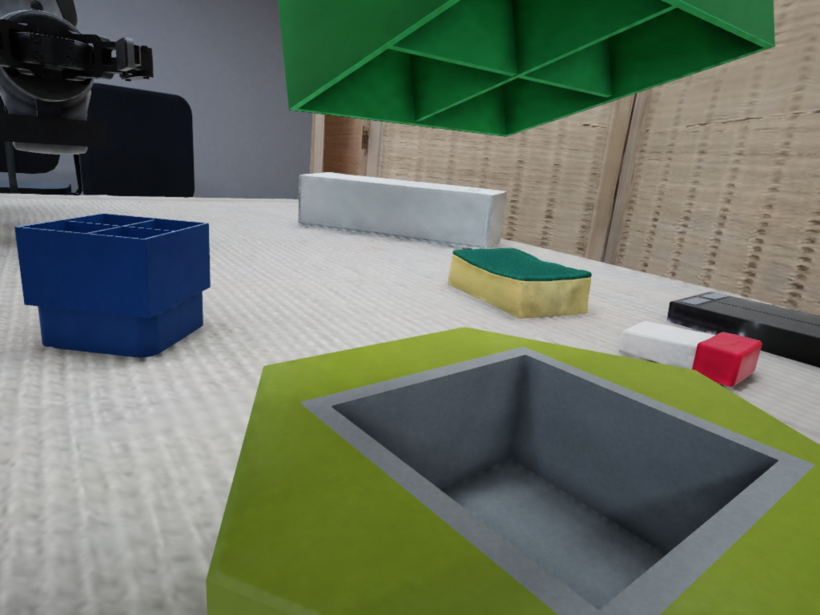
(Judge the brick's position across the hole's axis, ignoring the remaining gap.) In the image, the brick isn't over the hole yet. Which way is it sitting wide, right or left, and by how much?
Left, 15 mm
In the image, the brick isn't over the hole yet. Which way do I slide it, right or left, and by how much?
Right, 15 mm
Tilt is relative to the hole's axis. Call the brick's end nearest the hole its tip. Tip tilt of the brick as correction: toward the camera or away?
As correction, the tip should be tilted 10° away from the camera.
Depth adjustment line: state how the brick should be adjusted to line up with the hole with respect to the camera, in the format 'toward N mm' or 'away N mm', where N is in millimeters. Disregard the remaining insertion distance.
toward 3 mm
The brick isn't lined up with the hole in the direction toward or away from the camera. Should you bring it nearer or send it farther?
Nearer
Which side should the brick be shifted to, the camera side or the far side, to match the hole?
The camera side, 3 mm.
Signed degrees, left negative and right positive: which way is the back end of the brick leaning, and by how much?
-12°
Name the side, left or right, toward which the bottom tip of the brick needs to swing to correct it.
left
